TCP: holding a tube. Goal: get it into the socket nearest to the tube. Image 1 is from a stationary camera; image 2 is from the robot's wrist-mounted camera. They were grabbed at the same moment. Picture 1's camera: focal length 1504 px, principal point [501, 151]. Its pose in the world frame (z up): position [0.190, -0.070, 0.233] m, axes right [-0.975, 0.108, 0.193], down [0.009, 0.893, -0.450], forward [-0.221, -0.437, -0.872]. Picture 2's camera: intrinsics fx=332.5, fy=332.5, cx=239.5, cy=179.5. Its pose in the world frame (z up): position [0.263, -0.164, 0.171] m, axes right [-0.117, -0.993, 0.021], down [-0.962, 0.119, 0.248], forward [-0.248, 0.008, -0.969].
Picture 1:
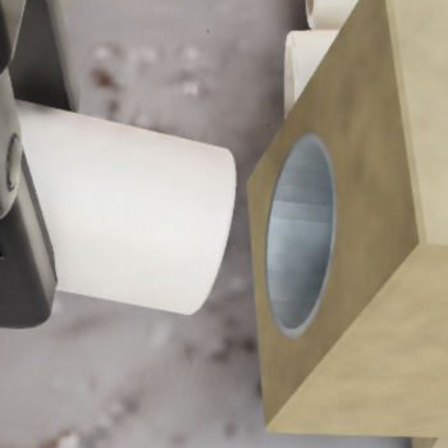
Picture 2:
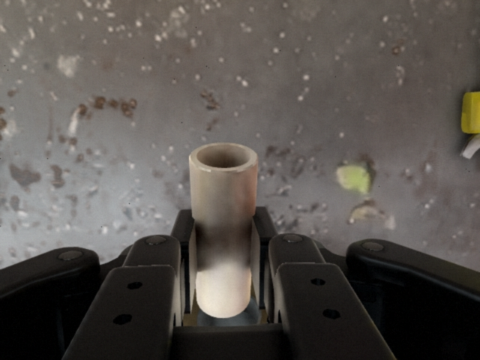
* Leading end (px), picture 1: [210, 231]
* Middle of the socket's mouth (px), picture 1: [298, 234]
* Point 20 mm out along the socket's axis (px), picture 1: [151, 220]
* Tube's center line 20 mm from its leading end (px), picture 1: [56, 198]
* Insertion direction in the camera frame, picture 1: [0.89, 0.11, 0.45]
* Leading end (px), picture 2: [223, 296]
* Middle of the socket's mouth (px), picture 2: [229, 315]
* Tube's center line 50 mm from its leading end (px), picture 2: [223, 193]
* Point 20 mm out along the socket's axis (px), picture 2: [223, 282]
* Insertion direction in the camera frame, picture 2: [0.11, 0.86, 0.50]
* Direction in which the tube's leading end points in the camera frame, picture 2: [-0.03, 0.87, 0.49]
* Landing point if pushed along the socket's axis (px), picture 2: [227, 315]
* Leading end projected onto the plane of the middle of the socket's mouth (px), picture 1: [299, 239]
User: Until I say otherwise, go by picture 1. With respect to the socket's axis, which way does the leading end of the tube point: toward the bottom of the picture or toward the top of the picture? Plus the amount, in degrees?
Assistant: Down, 6.8°
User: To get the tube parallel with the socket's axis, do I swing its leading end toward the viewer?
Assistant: No
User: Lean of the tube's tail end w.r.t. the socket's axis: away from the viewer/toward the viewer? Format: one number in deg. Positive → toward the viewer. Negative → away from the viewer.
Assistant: -3.7
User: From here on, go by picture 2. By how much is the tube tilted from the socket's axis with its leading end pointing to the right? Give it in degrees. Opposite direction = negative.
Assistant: -7.7
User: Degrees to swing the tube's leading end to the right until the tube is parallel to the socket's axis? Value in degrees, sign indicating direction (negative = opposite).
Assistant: 7.7
